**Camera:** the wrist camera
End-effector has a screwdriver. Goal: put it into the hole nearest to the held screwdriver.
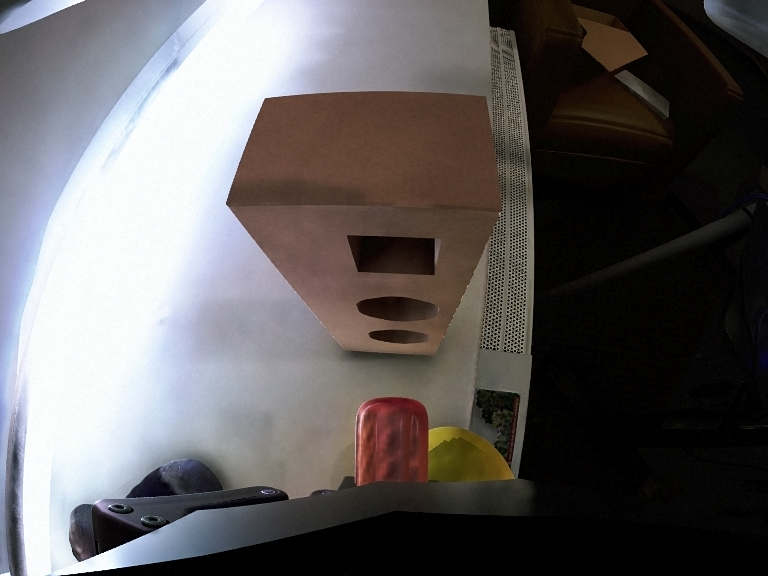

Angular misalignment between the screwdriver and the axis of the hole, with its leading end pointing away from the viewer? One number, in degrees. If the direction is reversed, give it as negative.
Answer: 0
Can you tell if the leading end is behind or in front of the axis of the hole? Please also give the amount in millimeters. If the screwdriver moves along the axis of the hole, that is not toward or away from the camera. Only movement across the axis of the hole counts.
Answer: Behind, 6.1 mm
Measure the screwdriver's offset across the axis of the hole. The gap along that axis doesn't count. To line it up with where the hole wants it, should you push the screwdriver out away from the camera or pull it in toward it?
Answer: Pull in
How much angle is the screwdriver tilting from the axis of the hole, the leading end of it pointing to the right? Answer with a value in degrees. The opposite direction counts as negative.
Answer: -3
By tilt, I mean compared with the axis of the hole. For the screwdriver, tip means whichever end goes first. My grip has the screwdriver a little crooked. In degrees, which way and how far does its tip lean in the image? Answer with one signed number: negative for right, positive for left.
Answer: 3°
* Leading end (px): (392, 397)
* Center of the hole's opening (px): (397, 310)
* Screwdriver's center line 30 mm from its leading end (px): (392, 471)
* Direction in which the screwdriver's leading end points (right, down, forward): [0.01, -0.94, 0.35]
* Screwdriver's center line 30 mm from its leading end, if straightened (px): (387, 471)
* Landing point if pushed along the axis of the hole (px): (397, 314)
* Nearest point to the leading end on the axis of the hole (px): (392, 396)
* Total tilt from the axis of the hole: 3 deg
